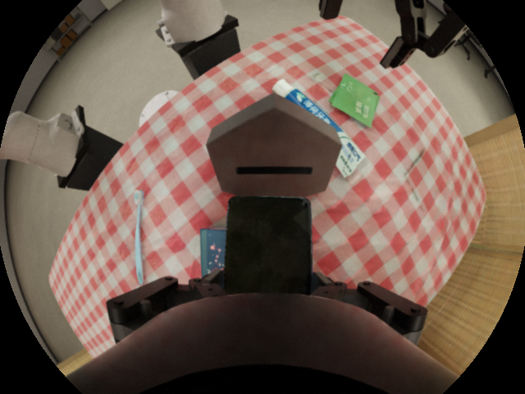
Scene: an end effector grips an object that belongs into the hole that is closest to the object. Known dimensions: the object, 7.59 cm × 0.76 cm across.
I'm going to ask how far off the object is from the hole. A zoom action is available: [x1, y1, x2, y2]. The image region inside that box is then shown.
[150, 120, 340, 310]
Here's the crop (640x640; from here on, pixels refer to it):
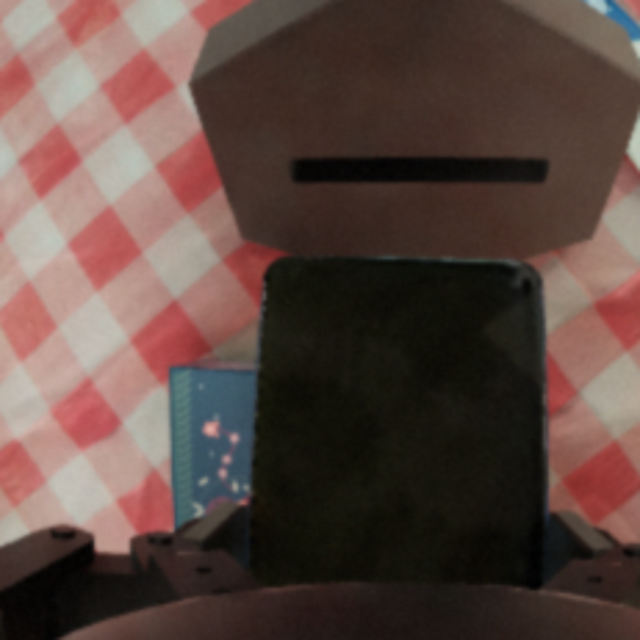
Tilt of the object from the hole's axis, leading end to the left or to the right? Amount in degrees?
right, 0.6 degrees
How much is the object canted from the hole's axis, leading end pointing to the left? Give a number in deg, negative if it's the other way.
-0.6
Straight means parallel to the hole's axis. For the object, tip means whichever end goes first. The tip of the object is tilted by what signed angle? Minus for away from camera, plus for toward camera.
+12.4°
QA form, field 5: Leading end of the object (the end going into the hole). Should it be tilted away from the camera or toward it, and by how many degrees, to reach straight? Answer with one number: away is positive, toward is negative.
12.4°
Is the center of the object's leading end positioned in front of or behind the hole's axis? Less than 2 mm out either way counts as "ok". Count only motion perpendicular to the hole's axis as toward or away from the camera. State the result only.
ok
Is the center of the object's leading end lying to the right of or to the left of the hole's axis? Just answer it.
left
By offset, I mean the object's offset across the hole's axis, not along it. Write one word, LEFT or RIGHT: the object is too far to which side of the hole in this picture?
LEFT
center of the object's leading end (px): [402, 259]
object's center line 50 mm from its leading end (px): [399, 444]
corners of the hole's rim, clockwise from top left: [286, 158], [551, 159], [545, 183], [292, 183]
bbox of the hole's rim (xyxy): [286, 158, 551, 183]
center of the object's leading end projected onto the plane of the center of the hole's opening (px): [402, 170]
